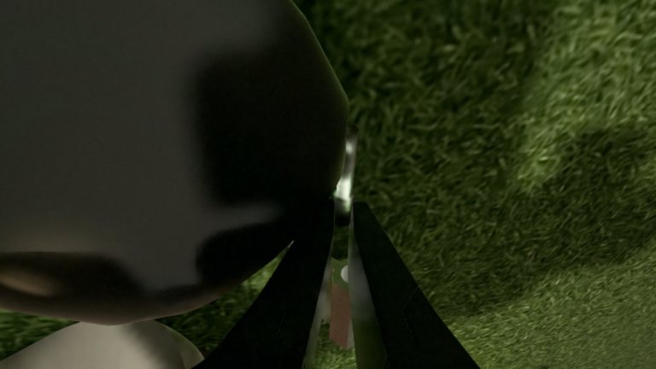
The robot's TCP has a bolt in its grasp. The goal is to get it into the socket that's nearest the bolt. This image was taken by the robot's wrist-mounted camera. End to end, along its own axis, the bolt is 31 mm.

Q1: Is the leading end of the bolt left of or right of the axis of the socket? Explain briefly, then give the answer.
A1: Leading end at x=341, y=219, socket at x=353, y=274
Gap along the axis ≈ 29.3 mm
Pushed straight in, it lands at x=337, y=280
Its miss has a component of 15.3 px left
Scale that way ≈ 2.96 px/mm
Offset = 15.3 / 2.96 = 5.2 mm
Answer: Left

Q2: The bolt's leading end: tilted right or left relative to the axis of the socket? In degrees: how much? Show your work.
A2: Leading end at x=341, y=219
30 mm back along its center line: x=349, y=133
If it were straight, that would be at x=348, y=132
The difference has a component of 1.6 px right
At about 4.14 px/mm, that's 1.6 / 4.14 = 0.4 mm
Its back end leans asin(0.4 / 30) = 1° that way, so its leading end points left
Answer: Left, 1 deg

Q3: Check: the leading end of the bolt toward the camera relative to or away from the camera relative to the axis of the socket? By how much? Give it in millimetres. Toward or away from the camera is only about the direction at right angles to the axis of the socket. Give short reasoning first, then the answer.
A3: Leading end at x=341, y=219, socket at x=353, y=274
Gap along the axis ≈ 29.3 mm
Pushed straight in, it lands at x=337, y=280
Its miss has a component of 7.6 px toward the camera
Scale that way ≈ 2.42 px/mm
Offset = 7.6 / 2.42 = 3.1 mm
Answer: Toward, 3.1 mm

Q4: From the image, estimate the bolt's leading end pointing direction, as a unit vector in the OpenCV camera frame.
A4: [-0.04, 0.75, 0.67]

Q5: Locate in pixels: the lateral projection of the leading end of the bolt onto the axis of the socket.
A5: x=360, y=213
